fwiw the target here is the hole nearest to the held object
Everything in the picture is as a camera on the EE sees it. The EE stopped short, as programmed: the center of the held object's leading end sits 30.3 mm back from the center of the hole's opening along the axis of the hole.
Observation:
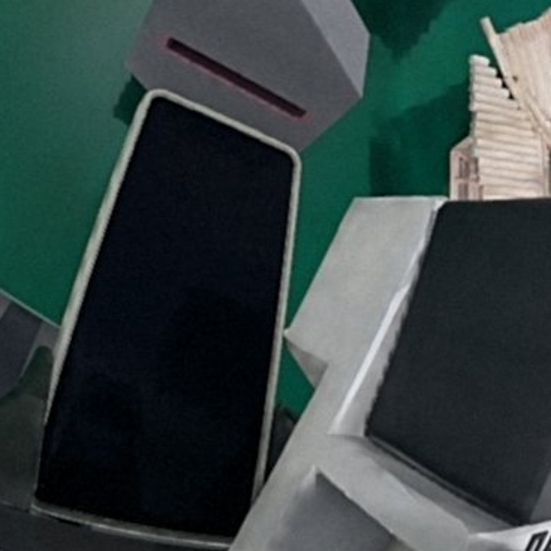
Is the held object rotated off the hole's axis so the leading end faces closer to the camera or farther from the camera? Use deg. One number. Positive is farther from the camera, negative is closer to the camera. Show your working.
If it were straight, the held object would be seen about 52° from end-on
It's seen about 50° from end-on
Its rear end leans 52 - 50 = 2° closer to the camera, so its leading end points farther from the camera
So: 2

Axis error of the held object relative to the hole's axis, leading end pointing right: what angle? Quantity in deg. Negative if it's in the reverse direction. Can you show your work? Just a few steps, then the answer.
Leading end at (225, 123)
50 mm back along its center line: (202, 222)
If it were straight, that would be at (189, 221)
The difference has a component of 13.1 px right
At about 2.66 px/mm, that's 13.1 / 2.66 = 4.9 mm
Its rear end leans asin(4.9 / 50) = 6° that way, so its leading end points left
So: -6

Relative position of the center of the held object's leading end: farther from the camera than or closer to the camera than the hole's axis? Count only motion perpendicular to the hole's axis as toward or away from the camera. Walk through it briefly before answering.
Leading end at (225, 123), hole at (236, 80)
Gap along the axis ≈ 30.3 mm
Pushed straight in, it lands at (242, 75)
Its miss has a component of 6.6 px closer to the camera
Scale that way ≈ 1.43 px/mm
Offset = 6.6 / 1.43 = 4.6 mm
So: closer
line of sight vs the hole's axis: 47 degrees
